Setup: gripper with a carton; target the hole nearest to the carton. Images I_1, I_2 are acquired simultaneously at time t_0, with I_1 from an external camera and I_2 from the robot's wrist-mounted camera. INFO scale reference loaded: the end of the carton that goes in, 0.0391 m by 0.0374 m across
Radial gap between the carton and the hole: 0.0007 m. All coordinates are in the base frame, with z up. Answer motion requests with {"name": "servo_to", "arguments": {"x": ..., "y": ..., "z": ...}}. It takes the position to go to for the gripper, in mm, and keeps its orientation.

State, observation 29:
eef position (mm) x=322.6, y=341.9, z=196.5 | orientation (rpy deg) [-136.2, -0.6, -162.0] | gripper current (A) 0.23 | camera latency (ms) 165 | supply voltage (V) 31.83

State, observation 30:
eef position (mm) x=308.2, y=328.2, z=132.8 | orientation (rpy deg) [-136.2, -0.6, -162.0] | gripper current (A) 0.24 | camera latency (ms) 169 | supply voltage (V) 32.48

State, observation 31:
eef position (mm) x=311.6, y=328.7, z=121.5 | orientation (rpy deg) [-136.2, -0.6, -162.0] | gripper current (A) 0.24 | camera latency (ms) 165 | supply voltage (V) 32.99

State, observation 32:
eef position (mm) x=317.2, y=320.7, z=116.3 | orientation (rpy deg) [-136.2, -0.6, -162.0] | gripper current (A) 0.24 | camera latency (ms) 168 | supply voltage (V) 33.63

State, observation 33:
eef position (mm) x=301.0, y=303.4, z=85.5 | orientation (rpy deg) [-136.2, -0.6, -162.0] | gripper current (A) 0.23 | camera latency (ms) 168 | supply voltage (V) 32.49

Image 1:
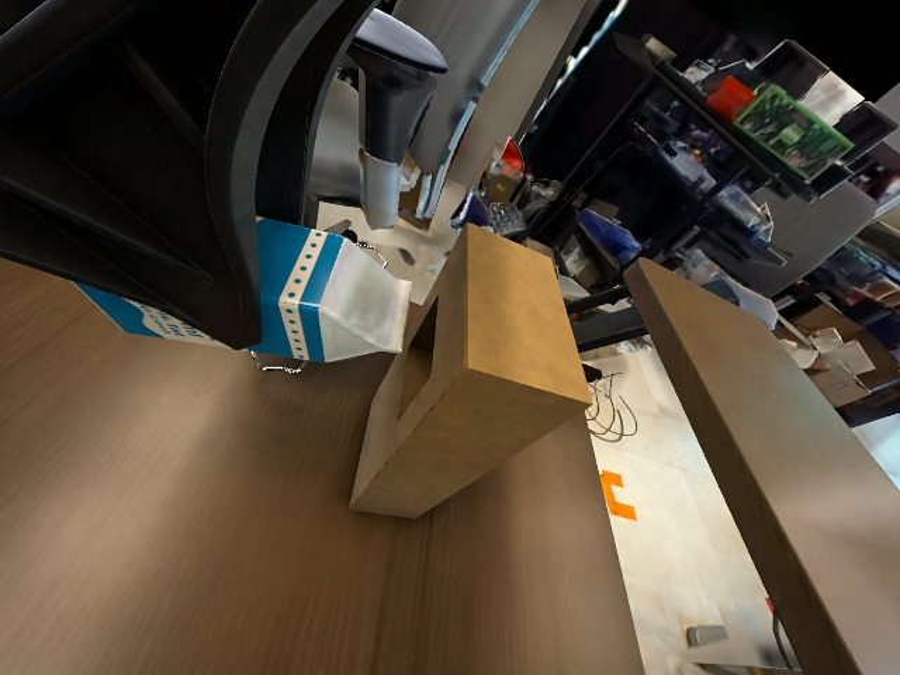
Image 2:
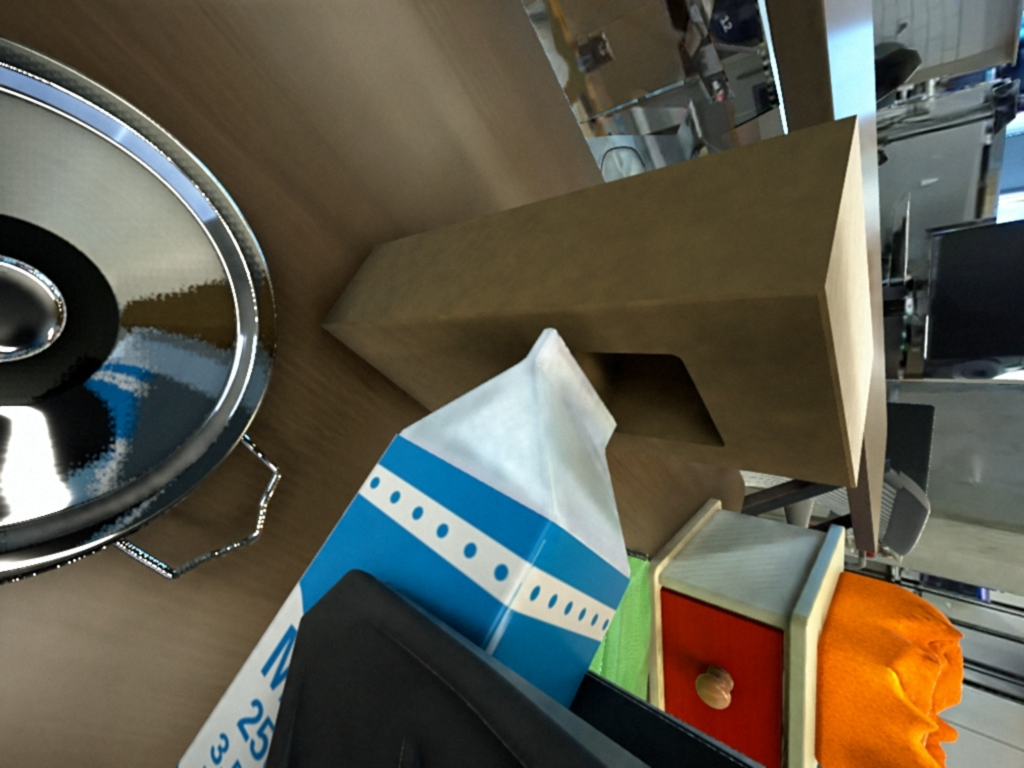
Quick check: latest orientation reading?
[-136.2, -0.6, -162.0]

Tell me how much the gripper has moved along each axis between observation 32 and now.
x=-16.2, y=-17.3, z=-30.8

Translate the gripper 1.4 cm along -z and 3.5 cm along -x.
{"name": "servo_to", "arguments": {"x": 266.0, "y": 303.4, "z": 71.5}}
